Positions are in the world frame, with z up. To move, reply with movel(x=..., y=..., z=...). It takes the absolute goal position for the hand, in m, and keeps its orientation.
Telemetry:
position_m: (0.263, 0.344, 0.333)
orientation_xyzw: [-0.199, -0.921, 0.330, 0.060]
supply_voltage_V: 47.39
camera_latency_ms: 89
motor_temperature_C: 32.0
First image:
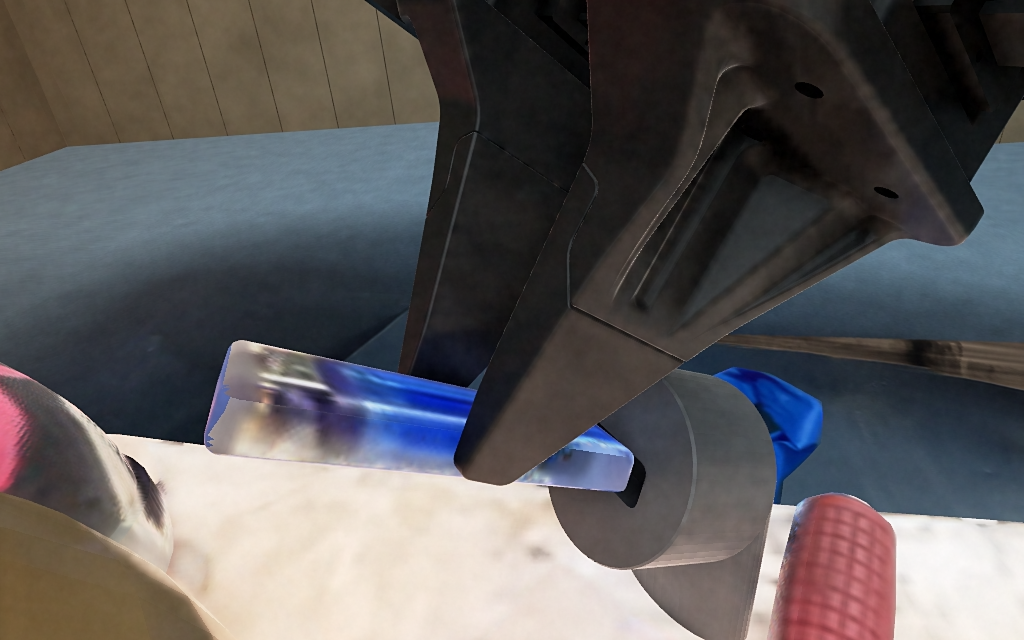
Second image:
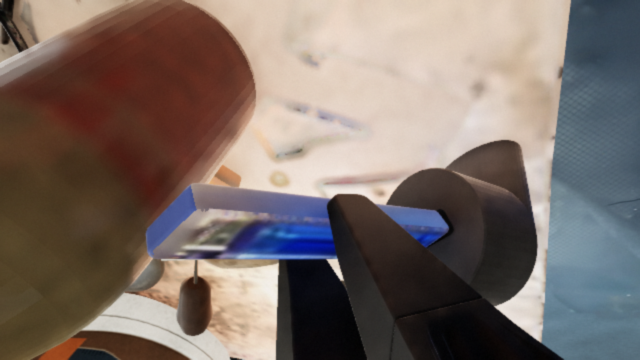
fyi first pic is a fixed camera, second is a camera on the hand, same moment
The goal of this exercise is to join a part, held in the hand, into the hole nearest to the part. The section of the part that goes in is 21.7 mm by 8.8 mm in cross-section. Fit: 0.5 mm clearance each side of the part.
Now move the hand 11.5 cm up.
movel(x=0.263, y=0.344, z=0.448)
